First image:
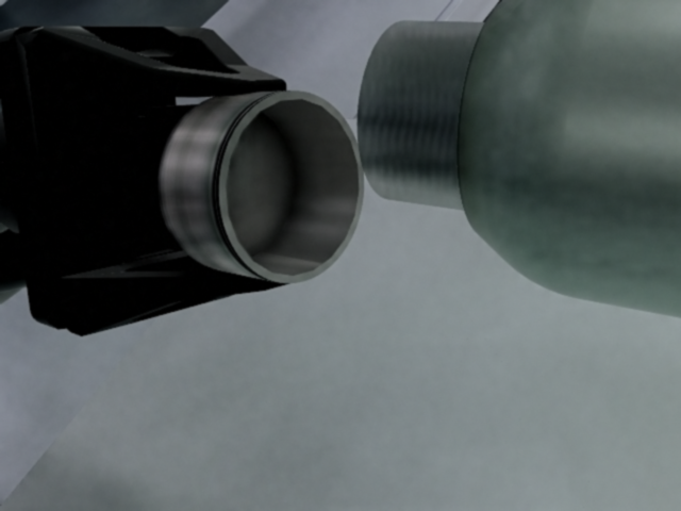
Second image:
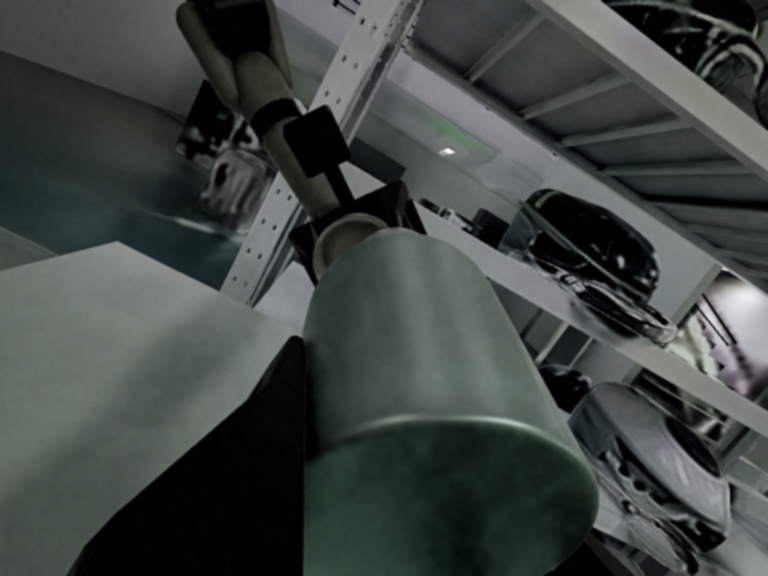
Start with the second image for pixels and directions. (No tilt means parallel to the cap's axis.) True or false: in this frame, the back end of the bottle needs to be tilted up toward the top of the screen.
True

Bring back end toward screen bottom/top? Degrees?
Toward screen top, 15°

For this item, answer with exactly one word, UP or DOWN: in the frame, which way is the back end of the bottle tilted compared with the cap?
DOWN

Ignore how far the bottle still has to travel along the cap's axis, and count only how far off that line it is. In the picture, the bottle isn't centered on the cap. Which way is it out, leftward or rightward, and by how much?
Rightward, 20 mm

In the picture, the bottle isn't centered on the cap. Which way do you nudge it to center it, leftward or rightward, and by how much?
Leftward, 20 mm

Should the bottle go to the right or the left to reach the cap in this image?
The left

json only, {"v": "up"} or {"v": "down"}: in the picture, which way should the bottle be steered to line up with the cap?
{"v": "down"}

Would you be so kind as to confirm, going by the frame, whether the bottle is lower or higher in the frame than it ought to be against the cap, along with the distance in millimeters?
Higher, 3 mm
